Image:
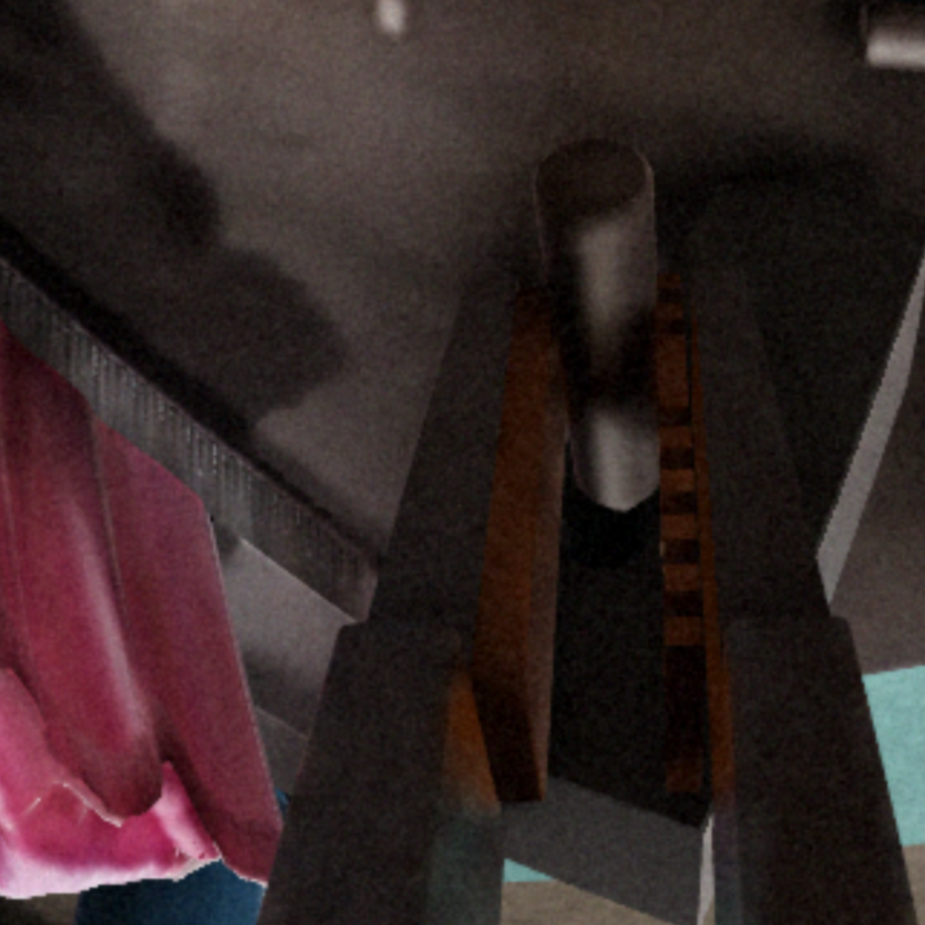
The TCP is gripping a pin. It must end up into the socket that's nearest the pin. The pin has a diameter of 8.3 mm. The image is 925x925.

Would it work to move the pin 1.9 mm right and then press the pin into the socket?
No. That move goes the wrong way. Swing the pin's rear end 7° to the far side, pivoting on its leading end. Move the pin 1.9 mm left. Then push it straight in.
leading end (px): [621, 501]
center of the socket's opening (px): [605, 531]
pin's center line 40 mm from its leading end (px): [595, 211]
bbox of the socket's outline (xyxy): [559, 495, 650, 568]
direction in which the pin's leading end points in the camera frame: [0.07, 0.57, 0.82]
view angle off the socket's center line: 37°
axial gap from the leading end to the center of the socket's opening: 4.8 mm
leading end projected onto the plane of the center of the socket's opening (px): [623, 530]
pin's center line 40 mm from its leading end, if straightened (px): [597, 166]
